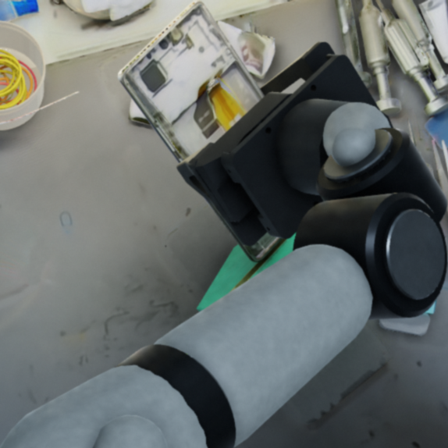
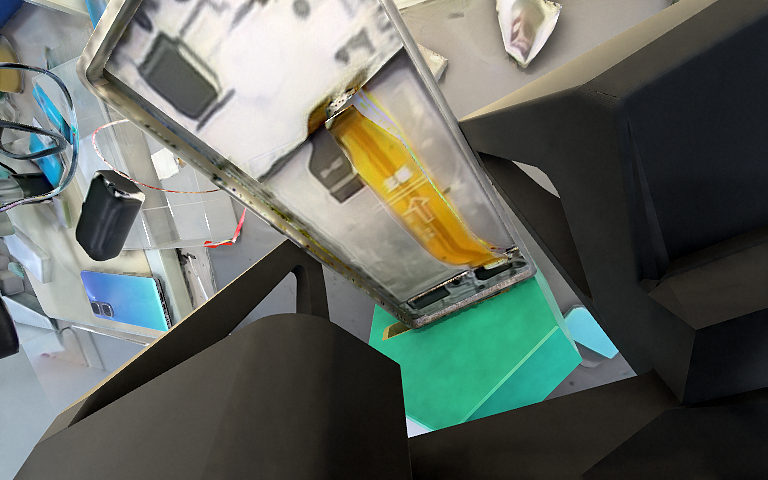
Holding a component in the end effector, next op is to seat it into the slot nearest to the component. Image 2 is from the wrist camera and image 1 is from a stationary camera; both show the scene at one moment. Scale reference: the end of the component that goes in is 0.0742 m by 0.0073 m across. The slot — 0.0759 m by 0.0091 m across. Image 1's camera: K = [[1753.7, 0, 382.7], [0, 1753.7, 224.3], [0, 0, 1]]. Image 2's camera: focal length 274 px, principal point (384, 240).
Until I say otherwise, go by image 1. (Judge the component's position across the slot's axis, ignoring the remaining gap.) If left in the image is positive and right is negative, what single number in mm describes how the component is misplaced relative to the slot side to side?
-21.5 mm
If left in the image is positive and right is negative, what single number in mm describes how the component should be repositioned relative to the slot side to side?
+21.5 mm
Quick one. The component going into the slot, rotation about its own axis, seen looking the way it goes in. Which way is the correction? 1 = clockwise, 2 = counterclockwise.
1
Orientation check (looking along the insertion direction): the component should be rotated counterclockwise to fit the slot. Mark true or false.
False
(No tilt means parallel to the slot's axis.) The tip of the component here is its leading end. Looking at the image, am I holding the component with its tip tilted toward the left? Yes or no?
Yes
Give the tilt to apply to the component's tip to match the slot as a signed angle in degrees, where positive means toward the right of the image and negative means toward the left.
+5°
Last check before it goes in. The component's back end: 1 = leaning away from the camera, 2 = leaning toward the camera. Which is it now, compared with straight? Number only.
2
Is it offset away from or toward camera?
Away
